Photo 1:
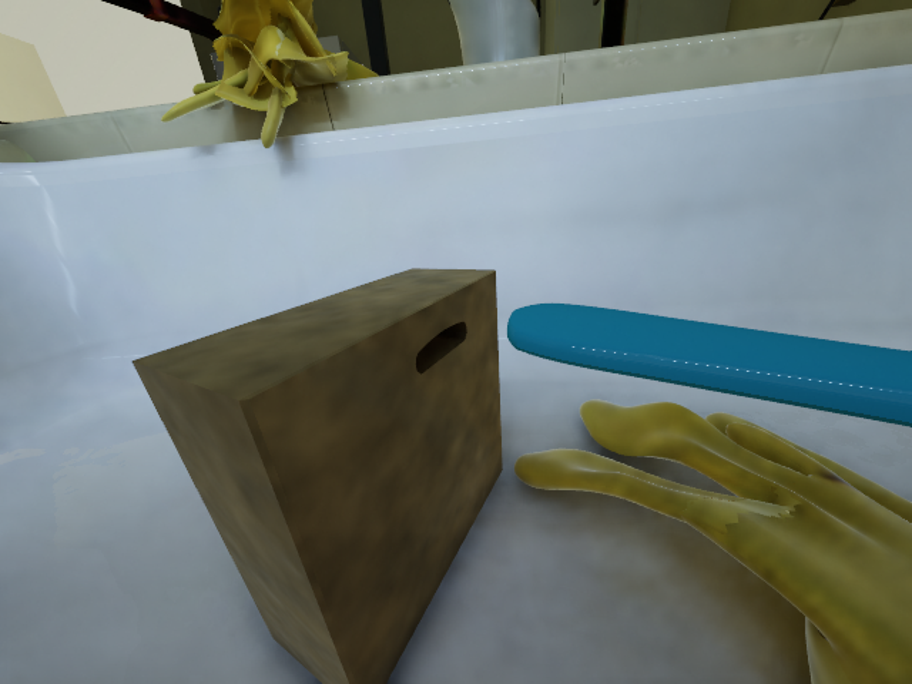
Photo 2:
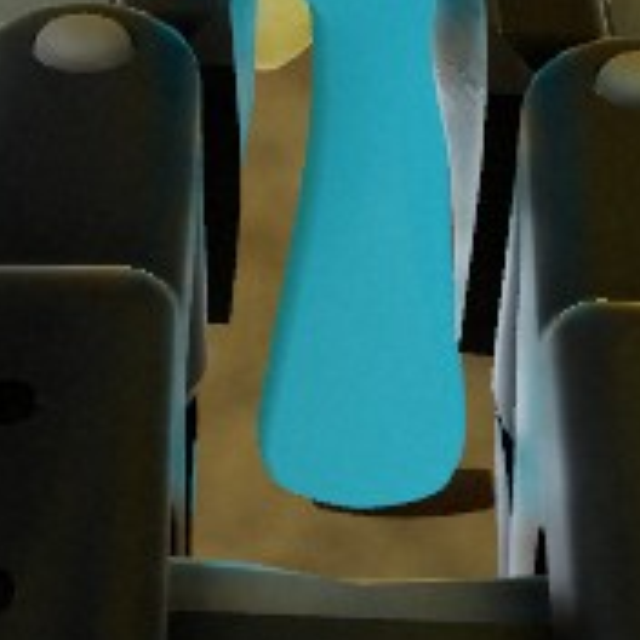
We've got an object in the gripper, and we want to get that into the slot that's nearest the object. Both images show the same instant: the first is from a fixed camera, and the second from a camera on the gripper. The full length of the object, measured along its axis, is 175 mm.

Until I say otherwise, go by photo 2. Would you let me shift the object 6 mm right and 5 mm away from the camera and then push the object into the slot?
Not yet. Swing the object's rear end 8° left and 2° away from the camera, pivoting on its leading end. Then make that move, and slide it straight in.

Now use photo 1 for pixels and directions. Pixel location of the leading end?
(514, 319)

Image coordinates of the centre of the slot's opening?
(444, 343)

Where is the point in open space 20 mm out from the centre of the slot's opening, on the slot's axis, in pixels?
(521, 354)

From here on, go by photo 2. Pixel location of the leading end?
(355, 490)

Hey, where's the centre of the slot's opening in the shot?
(403, 493)

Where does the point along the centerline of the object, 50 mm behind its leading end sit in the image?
(366, 294)

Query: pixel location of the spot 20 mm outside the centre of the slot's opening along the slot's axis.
(385, 427)

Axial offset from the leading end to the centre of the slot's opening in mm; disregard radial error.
17 mm

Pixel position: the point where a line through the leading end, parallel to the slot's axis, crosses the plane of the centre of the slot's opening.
(372, 544)

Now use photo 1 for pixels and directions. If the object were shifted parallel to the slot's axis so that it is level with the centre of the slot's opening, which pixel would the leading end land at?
(449, 313)

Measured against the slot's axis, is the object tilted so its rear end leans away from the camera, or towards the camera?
towards
